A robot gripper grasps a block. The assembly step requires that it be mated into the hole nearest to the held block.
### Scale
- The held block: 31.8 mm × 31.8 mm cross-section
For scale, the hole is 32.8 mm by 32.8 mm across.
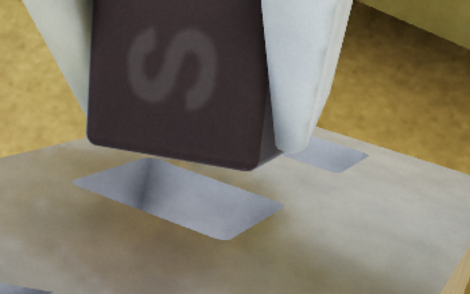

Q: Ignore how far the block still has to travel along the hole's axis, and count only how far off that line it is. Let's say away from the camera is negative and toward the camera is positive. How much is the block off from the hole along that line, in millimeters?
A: +5.5 mm

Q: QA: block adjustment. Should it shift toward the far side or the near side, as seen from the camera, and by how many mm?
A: Far side, 5.5 mm

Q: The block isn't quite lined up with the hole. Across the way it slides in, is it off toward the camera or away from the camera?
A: toward

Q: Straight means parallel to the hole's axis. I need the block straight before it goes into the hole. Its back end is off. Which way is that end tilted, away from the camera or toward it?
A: Away from the camera.

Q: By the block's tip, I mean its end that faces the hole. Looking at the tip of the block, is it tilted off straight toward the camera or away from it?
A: Toward

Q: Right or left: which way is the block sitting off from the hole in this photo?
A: right

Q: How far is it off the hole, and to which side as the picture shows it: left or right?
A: 1.0 mm to the right

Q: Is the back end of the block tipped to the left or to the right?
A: left

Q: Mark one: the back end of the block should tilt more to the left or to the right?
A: right
